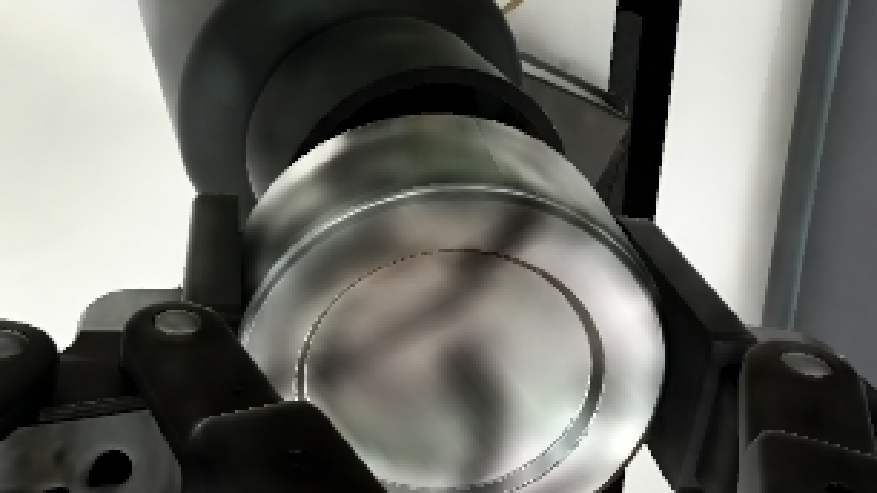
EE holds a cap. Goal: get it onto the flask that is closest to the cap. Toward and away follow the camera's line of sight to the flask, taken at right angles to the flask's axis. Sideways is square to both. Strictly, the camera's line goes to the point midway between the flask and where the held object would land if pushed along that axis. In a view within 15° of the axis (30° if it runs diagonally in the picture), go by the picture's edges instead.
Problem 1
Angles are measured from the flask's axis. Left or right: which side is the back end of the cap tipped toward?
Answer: Left
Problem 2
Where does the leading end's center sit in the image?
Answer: [422, 290]
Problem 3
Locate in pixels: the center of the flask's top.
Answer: [426, 210]
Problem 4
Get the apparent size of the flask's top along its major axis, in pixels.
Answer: 303
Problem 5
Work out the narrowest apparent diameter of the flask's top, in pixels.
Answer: 260
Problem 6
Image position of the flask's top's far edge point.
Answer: [496, 314]
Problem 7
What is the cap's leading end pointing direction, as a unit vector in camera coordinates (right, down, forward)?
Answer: [0.02, -0.37, 0.93]
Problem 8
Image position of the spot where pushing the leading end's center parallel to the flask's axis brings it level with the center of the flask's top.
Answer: [388, 236]
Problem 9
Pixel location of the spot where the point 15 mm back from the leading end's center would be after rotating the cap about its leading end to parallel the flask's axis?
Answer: [457, 345]
